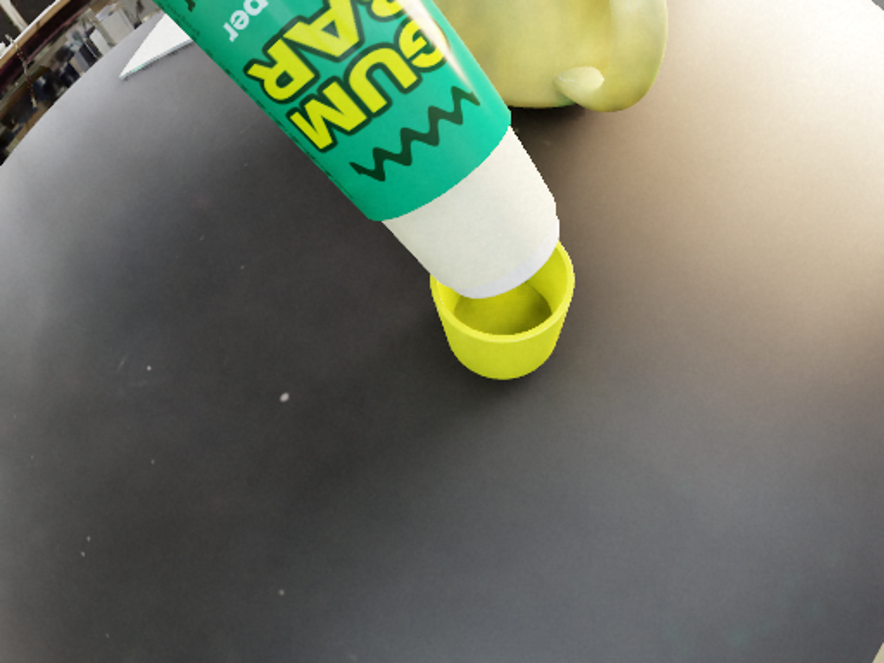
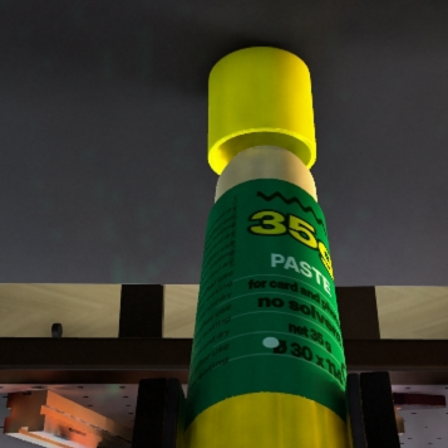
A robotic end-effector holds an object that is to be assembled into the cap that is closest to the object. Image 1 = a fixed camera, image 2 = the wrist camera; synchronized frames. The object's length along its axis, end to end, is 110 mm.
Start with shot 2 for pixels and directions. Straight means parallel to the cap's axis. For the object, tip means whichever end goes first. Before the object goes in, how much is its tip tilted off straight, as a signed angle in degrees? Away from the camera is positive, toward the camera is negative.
+32°
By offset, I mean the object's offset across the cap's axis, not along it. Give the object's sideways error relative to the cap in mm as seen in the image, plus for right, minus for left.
+1 mm
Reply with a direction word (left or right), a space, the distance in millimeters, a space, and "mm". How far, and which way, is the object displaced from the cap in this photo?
right 1 mm
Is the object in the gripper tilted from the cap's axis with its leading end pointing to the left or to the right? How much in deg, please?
Right, 1°
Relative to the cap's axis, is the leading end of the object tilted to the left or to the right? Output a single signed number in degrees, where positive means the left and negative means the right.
-1
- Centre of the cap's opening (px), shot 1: (502, 274)
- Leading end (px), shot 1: (502, 249)
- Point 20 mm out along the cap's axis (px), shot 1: (501, 216)
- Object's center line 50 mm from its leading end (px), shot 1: (329, 34)
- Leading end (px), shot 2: (265, 184)
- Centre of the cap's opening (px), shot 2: (262, 158)
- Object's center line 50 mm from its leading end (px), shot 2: (266, 295)
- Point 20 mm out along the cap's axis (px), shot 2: (264, 222)
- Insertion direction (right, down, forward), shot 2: [-0.01, -0.89, 0.45]
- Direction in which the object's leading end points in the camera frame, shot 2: [0.04, -0.52, 0.85]
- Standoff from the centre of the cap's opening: 9 mm
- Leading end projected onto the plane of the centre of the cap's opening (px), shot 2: (264, 157)
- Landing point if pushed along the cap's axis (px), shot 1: (502, 271)
